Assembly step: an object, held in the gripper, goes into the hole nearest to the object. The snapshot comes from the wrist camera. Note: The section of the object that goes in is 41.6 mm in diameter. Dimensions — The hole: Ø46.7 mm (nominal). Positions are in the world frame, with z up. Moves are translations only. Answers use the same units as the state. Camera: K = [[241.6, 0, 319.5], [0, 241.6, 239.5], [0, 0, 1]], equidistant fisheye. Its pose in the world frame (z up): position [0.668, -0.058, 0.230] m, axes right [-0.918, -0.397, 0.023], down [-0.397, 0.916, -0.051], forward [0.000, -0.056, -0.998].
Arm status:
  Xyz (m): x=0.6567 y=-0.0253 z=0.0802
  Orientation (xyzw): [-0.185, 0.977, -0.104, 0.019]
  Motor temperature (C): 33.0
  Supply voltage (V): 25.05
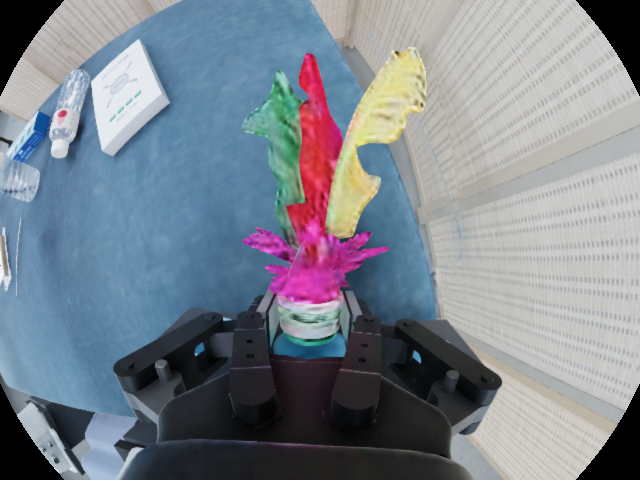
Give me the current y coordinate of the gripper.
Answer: -0.0253
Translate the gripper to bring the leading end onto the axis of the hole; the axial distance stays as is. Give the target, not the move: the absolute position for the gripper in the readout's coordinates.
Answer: x=0.6544 y=-0.0252 z=0.0836
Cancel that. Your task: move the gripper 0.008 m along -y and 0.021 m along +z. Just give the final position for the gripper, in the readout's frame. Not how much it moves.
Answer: x=0.6567 y=-0.0333 z=0.1012
